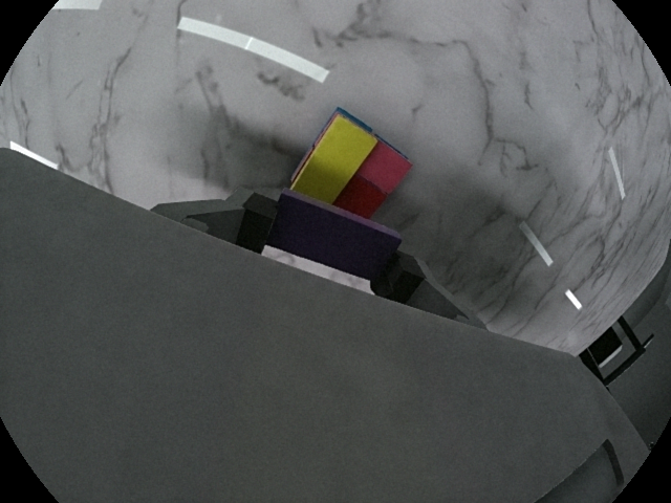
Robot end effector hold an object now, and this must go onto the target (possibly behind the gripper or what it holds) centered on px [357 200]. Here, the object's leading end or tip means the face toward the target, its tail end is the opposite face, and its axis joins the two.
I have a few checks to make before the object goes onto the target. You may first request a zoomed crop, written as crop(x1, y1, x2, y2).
crop(250, 110, 450, 310)
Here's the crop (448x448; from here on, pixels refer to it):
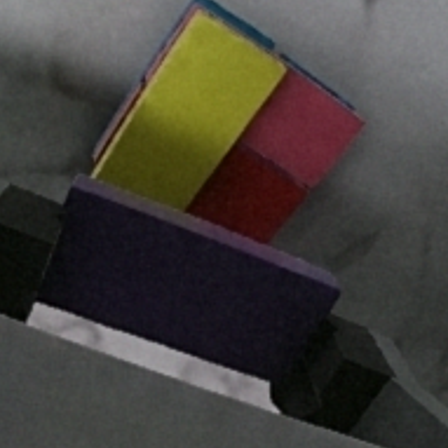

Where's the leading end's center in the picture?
[186, 275]

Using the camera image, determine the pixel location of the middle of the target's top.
[242, 201]

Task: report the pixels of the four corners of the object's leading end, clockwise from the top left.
[77, 171], [332, 272], [277, 364], [39, 280]

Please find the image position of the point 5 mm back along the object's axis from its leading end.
[187, 290]

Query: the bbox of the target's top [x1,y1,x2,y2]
[172, 137, 311, 258]

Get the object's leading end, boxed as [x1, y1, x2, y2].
[39, 171, 332, 364]

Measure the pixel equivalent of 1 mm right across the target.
4.6

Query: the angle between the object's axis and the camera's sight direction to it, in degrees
26°

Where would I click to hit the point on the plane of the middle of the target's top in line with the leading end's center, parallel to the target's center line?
[177, 183]

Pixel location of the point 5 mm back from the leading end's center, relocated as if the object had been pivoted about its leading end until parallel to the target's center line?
[187, 293]

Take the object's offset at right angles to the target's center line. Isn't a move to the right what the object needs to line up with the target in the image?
Yes

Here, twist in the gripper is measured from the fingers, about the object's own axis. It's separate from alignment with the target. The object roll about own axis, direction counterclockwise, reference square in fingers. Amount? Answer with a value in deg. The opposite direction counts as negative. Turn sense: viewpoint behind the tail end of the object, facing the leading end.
1

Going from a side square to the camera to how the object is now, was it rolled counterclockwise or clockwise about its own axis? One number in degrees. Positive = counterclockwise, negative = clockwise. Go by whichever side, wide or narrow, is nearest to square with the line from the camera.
-27

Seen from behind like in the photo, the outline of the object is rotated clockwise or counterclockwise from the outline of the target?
counterclockwise

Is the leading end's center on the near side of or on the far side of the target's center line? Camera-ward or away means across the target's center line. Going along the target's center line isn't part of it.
Near side

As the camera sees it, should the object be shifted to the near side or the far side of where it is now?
the far side

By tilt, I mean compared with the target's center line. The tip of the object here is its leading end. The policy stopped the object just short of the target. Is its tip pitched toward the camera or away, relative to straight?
Its tip is pitched away from the camera.

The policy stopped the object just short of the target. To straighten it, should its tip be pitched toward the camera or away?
Its tip should be pitched toward the camera.

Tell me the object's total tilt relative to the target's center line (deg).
7°
